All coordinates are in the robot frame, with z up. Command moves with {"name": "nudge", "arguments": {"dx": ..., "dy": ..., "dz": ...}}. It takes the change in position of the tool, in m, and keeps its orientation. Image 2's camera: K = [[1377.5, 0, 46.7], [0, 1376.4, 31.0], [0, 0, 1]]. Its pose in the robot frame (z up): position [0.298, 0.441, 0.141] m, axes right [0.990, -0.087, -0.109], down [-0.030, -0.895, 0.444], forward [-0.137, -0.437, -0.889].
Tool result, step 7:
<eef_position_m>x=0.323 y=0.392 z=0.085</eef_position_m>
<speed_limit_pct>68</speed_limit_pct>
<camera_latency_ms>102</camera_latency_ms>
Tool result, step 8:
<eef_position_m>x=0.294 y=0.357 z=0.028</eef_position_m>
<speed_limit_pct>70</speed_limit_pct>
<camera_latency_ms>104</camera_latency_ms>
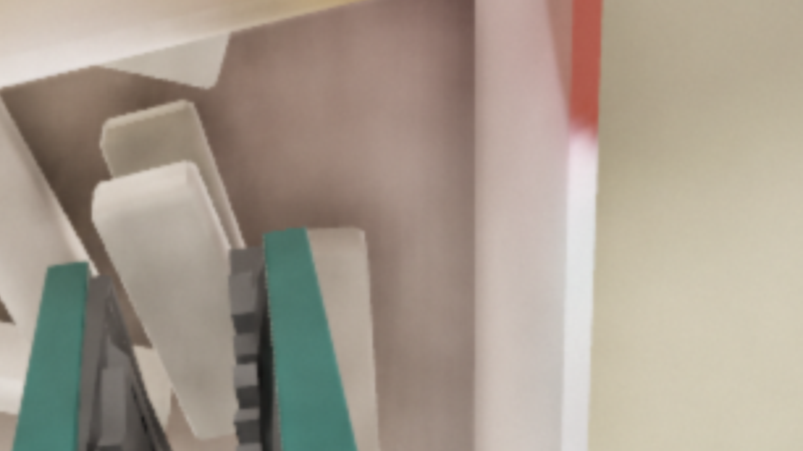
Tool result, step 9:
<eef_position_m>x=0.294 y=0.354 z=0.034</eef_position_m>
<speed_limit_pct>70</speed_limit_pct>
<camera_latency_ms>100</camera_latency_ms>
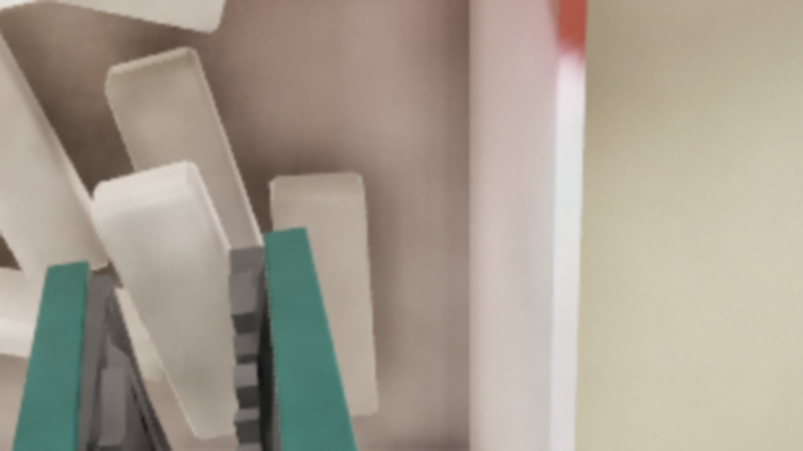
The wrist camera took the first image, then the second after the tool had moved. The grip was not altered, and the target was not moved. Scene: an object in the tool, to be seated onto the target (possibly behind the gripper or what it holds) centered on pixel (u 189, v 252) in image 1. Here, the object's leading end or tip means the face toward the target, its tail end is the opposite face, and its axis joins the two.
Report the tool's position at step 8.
x=0.294 y=0.357 z=0.028
